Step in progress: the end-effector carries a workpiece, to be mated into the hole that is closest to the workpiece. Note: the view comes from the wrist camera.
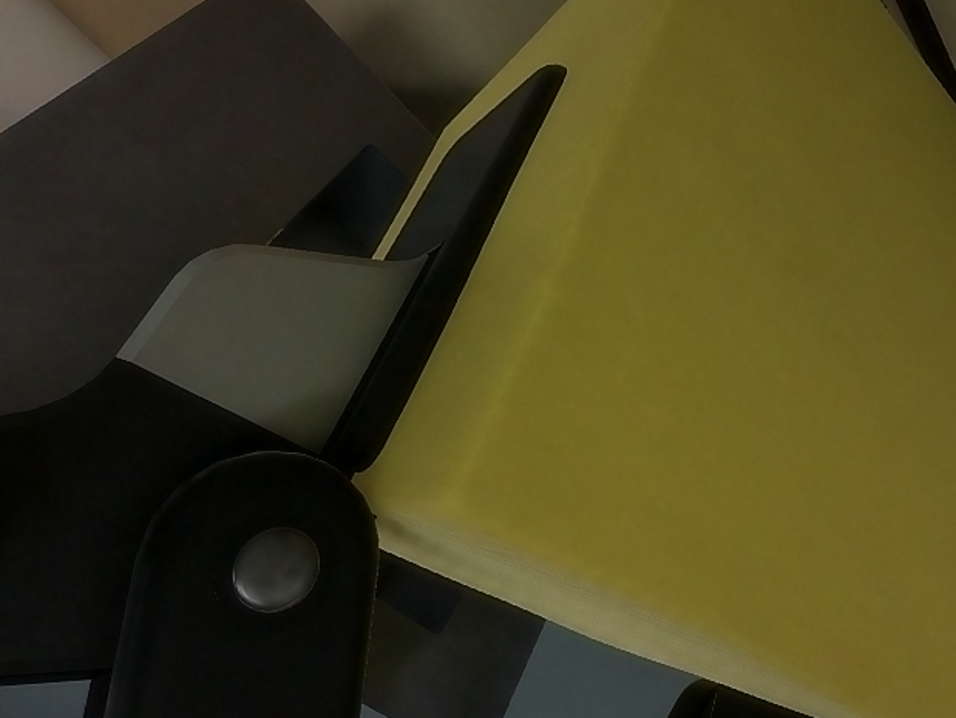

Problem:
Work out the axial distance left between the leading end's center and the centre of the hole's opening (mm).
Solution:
20.1 mm

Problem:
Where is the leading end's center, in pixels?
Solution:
(517, 385)

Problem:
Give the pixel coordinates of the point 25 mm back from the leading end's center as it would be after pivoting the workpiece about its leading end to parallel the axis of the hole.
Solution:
(629, 358)

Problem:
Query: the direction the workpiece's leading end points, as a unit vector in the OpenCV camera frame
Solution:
[-0.56, 0.15, 0.81]

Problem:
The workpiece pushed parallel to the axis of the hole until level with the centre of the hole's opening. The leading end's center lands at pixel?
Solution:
(453, 400)

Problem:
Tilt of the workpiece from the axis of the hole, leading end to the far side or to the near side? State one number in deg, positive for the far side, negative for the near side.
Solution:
5

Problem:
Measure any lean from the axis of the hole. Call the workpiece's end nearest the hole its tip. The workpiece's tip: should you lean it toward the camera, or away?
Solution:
toward

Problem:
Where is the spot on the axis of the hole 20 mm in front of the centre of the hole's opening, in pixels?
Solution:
(462, 360)

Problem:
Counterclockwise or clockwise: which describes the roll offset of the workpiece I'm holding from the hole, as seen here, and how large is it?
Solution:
Counterclockwise, 9°.

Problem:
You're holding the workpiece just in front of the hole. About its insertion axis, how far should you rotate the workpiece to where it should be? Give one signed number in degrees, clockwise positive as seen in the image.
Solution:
+9°

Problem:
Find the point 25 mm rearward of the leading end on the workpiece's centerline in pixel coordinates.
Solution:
(617, 363)

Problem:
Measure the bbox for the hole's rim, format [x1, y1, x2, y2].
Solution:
[94, 140, 586, 637]

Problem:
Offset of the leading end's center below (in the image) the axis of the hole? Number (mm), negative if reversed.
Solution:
6.0

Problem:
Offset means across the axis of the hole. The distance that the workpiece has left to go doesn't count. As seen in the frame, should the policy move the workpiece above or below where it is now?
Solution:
Above

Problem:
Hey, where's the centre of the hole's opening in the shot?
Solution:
(403, 379)

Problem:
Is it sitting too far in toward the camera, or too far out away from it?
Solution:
Too far out away from it

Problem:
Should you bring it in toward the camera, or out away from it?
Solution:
In toward the camera
